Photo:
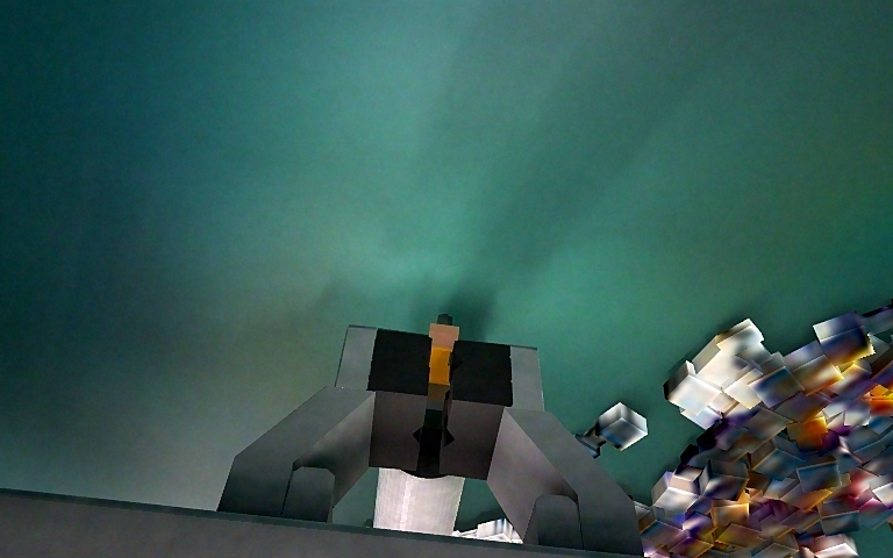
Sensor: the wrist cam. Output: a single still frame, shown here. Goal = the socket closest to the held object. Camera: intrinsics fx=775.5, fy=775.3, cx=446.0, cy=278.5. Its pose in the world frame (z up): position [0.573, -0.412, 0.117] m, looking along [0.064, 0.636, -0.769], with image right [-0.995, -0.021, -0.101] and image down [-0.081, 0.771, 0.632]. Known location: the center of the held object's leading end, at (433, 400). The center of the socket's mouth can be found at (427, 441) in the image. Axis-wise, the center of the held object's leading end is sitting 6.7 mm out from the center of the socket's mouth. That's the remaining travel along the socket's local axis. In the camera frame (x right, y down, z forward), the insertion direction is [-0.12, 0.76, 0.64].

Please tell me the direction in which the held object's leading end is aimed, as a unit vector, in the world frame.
[0.10, 1.00, 0.01]

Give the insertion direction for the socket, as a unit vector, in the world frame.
[0.10, 1.00, 0.00]

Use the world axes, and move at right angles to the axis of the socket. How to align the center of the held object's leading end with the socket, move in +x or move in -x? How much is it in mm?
0 mm

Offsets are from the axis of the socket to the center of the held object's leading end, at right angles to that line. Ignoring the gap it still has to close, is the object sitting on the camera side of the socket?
No

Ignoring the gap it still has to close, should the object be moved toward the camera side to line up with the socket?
Yes

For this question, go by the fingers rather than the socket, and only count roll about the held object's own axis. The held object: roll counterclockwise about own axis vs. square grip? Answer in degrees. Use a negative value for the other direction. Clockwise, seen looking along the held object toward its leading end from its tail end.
-1

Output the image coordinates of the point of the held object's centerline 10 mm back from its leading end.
(439, 362)

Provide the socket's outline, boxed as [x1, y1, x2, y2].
[408, 427, 445, 456]

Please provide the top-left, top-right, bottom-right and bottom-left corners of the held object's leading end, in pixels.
(419, 390), (447, 393), (446, 411), (417, 407)

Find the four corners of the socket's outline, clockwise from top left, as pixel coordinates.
(412, 427), (445, 432), (443, 456), (408, 450)

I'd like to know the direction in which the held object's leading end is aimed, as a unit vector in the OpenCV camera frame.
[-0.12, 0.76, 0.63]

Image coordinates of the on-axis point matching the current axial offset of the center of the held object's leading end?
(431, 418)

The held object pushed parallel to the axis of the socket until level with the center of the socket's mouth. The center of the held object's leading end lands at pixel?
(429, 424)
